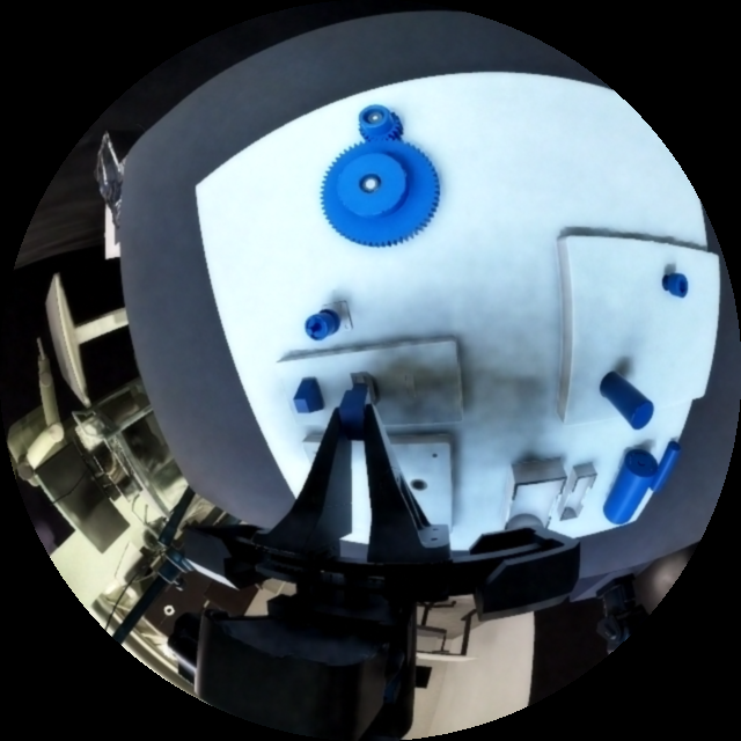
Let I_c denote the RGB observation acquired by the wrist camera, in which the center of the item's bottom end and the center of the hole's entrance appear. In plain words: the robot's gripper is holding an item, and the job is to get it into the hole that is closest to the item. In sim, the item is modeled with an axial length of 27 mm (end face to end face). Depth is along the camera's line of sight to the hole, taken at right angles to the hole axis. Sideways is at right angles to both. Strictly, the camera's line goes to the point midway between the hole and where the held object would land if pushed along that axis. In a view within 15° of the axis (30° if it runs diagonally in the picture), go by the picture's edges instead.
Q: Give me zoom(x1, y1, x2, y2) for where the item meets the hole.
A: zoom(290, 360, 410, 480)
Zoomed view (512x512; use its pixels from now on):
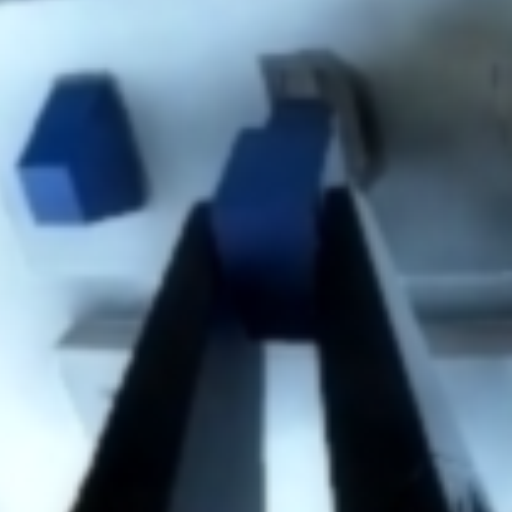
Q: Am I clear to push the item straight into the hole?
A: No. Tilt the item's back end 10° left, pivoting on its leading end. Then push it straight in.
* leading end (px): (312, 148)
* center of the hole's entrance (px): (326, 127)
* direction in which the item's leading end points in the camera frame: [0.14, -0.48, 0.86]
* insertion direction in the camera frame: [0.28, -0.38, 0.88]
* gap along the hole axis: 7 mm
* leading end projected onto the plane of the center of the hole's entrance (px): (327, 126)
